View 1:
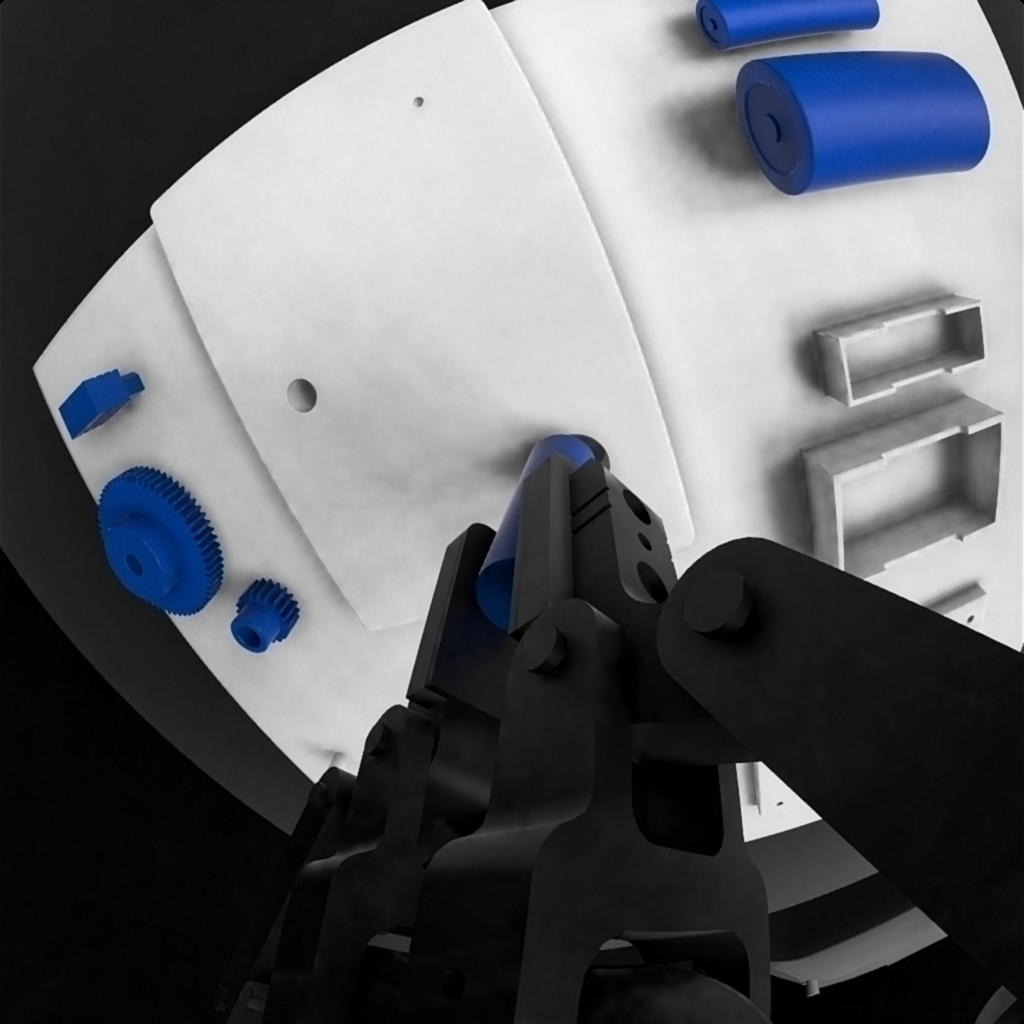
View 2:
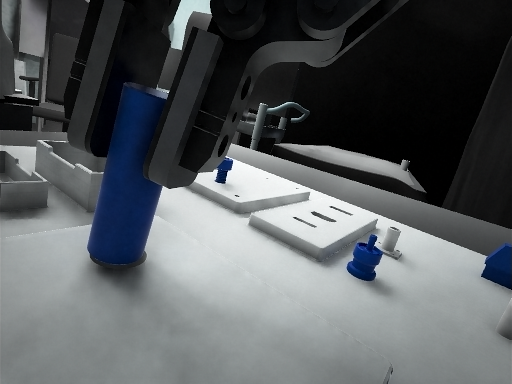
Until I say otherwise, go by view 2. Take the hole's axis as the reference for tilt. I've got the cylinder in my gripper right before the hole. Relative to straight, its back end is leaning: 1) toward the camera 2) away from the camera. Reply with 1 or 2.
1
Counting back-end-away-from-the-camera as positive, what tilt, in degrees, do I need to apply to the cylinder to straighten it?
5 degrees
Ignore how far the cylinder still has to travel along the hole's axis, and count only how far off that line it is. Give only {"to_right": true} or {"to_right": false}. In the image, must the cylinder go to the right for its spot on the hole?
{"to_right": true}
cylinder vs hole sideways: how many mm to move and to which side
1.1 mm, right
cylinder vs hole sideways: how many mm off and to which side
1.1 mm, left
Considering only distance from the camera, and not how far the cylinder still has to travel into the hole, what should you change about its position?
Move it farther from the camera
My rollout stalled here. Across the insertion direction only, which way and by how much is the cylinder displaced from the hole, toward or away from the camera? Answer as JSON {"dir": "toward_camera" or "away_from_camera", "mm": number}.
{"dir": "toward_camera", "mm": 3.4}
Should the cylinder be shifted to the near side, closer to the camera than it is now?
No
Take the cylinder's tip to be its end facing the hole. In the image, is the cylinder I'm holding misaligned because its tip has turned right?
No
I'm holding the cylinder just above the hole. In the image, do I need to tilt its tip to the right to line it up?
Yes
